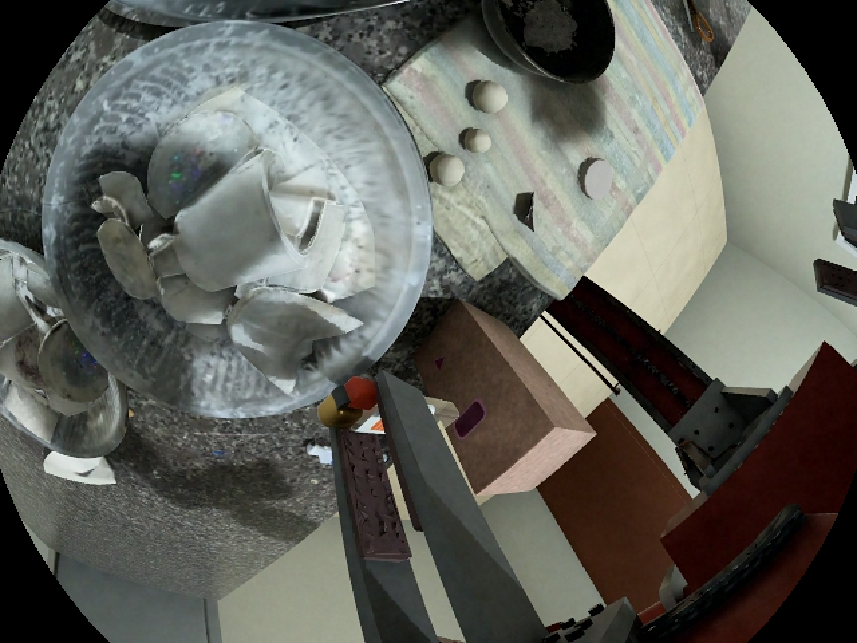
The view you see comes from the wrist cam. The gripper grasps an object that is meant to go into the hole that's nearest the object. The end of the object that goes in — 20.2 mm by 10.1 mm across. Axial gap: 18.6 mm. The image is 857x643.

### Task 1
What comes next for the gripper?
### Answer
Swing the object's tail end 18.4 degrees away from the camera, pivoting on its leading end. Move the object 3 mm up in the image. Then push it straight in.
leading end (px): (443, 419)
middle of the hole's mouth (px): (469, 419)
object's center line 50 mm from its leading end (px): (378, 410)
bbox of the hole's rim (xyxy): [453, 399, 486, 439]
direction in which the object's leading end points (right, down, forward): [0.54, 0.32, 0.78]
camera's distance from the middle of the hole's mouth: 17.4 cm
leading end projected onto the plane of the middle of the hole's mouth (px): (468, 424)
